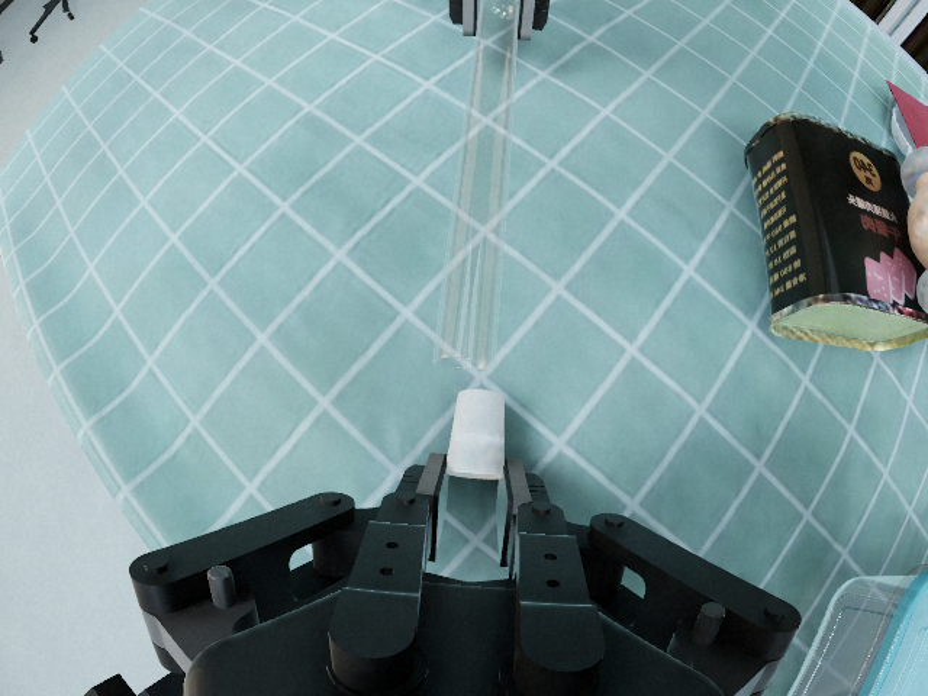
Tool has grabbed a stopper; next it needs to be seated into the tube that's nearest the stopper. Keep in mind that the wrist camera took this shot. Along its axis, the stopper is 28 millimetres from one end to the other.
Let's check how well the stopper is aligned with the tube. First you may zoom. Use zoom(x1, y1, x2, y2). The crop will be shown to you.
zoom(370, 280, 570, 480)
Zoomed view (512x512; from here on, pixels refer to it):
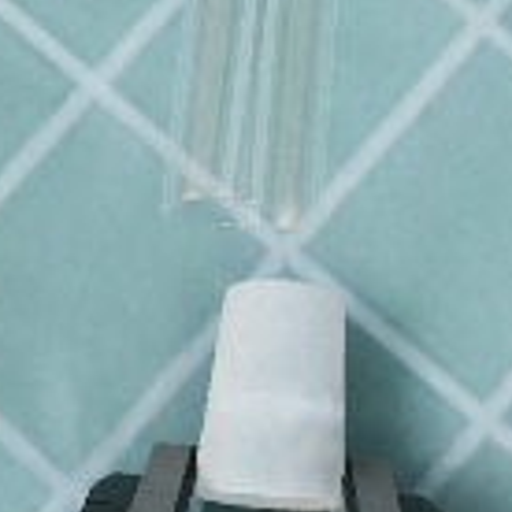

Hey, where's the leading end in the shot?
[285, 294]

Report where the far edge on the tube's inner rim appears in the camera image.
[240, 230]

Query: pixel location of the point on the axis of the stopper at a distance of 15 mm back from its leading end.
[275, 404]

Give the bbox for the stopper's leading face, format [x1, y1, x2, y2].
[225, 277, 344, 309]

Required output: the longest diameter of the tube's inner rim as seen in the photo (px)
144

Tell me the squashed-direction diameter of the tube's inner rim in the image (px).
26

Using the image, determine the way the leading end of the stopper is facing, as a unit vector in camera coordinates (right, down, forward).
[0.09, -0.93, 0.36]

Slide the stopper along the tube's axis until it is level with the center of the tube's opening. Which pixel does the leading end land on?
[290, 238]

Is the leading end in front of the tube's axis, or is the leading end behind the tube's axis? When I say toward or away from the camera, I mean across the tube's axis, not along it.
Behind

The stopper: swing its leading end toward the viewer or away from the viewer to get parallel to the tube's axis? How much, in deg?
9° toward

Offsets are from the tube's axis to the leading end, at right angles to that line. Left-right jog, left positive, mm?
6.8 mm

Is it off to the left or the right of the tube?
right
